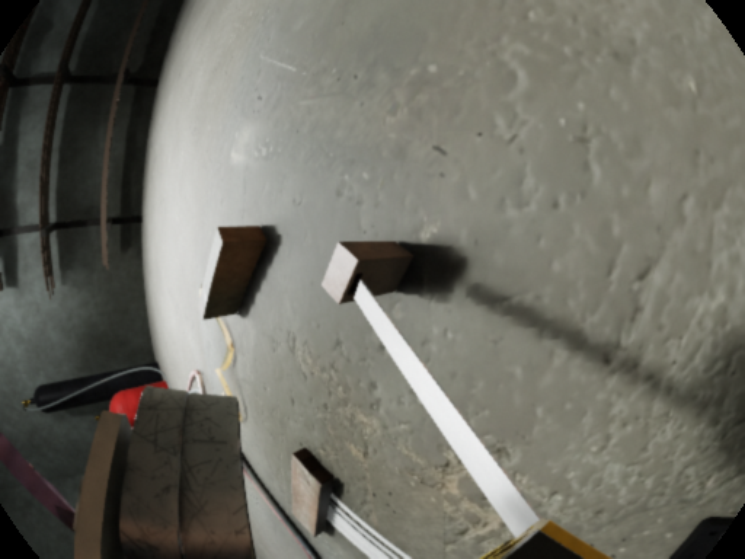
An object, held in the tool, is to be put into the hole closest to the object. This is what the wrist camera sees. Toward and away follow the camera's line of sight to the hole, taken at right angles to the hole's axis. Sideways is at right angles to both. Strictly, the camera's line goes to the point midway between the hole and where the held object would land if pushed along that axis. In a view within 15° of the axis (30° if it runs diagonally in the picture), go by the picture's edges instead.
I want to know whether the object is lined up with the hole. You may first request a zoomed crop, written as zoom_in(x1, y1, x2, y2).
zoom_in(300, 200, 450, 350)
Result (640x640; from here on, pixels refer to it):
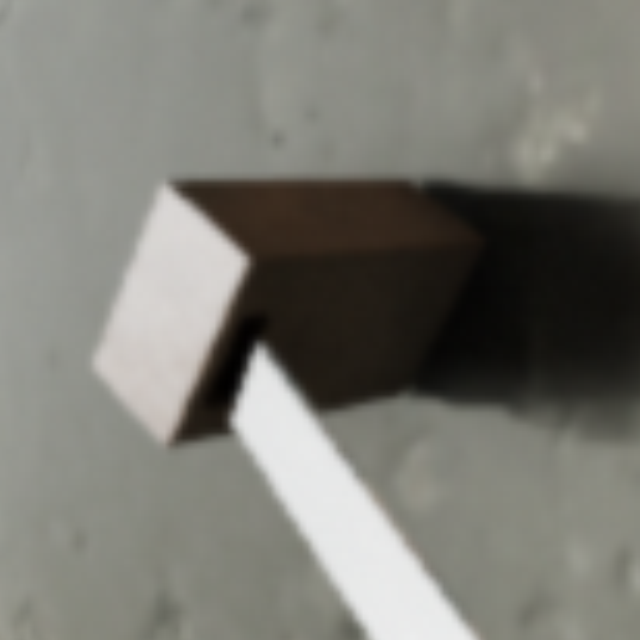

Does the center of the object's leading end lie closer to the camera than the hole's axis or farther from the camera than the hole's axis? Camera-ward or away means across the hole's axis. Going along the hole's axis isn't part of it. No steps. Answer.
closer

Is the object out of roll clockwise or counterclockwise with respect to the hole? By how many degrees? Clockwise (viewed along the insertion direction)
Hard to tell from this view: probably between 8.0 degrees clockwise and 24.0 degrees counterclockwise. A closer look or another angle would help.

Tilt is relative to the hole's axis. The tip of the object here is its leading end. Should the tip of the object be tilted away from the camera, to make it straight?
No

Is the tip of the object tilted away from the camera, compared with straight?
Yes

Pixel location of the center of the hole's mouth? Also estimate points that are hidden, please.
(236, 362)

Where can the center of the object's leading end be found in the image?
(249, 383)

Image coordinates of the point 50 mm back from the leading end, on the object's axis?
(383, 577)

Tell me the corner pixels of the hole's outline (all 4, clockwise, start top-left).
(242, 316), (272, 312), (230, 404), (200, 410)

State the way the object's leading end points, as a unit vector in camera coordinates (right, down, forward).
[-0.38, -0.47, 0.80]

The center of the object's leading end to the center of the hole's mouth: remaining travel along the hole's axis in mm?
9 mm

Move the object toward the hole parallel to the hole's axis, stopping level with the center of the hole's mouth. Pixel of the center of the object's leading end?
(216, 351)
